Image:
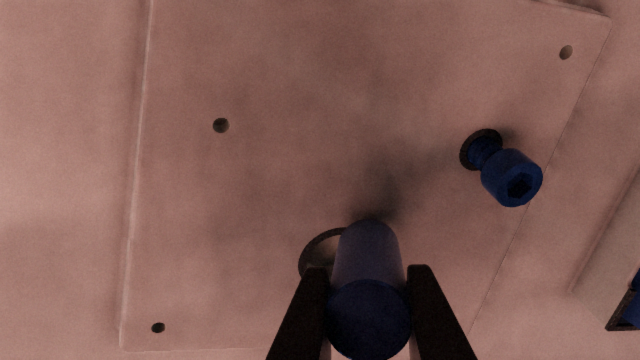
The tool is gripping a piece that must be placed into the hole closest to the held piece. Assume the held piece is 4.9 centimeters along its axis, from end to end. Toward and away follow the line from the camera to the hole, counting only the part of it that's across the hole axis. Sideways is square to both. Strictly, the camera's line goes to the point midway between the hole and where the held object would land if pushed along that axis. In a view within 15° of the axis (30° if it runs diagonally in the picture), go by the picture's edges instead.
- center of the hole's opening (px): [336, 260]
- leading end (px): [368, 247]
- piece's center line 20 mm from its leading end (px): [368, 271]
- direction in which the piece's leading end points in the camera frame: [0.08, -0.15, 0.98]
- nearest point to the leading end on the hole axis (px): [343, 275]
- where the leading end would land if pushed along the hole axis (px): [360, 233]
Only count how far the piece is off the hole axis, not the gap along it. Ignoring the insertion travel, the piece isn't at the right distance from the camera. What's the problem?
It's too close to the camera.
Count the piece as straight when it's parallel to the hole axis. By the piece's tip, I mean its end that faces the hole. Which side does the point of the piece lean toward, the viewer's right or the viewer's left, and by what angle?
The viewer's right, 9°
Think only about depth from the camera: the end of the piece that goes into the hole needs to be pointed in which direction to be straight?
Toward the camera
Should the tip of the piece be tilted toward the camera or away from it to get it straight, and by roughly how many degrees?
Toward the camera, 29°
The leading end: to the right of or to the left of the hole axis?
right
